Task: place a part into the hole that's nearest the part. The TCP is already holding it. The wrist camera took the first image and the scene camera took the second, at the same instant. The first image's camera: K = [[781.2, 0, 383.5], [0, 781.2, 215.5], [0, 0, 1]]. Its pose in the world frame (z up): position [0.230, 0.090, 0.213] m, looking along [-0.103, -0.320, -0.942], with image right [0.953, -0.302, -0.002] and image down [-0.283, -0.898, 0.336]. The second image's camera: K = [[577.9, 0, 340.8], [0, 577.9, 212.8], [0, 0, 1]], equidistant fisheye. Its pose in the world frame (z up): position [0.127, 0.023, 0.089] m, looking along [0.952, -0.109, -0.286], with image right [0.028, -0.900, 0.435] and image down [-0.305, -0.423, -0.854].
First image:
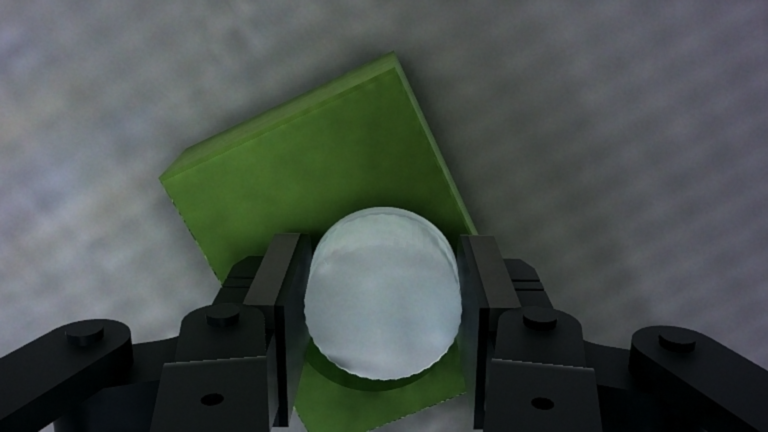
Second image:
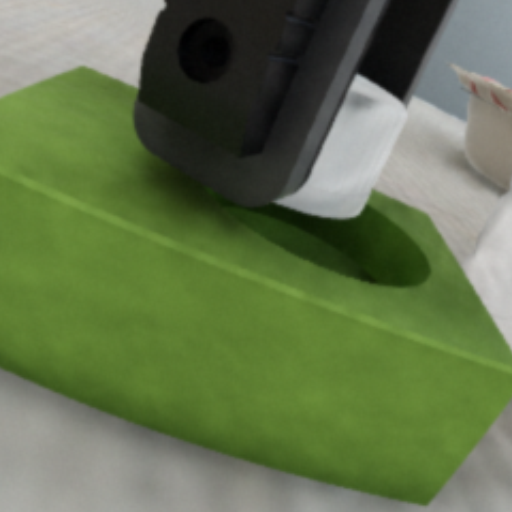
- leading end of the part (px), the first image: (383, 277)
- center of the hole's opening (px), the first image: (373, 318)
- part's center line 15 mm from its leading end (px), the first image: (381, 310)
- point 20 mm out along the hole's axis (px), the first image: (371, 366)
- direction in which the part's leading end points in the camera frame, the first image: [0.03, -0.35, 0.94]
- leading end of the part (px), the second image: (268, 162)
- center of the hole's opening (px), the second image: (317, 212)
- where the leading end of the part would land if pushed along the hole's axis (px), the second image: (263, 174)
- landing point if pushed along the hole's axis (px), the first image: (383, 272)
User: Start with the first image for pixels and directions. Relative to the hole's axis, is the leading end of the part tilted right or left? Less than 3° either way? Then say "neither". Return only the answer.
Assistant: neither
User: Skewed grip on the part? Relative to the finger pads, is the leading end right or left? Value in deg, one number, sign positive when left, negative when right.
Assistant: -1
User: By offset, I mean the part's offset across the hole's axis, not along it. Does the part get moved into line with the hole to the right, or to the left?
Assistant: left
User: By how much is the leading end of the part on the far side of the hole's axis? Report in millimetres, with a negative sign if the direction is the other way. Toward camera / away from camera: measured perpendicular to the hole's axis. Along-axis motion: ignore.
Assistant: -10.5
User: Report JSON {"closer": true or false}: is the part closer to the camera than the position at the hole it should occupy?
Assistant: {"closer": true}
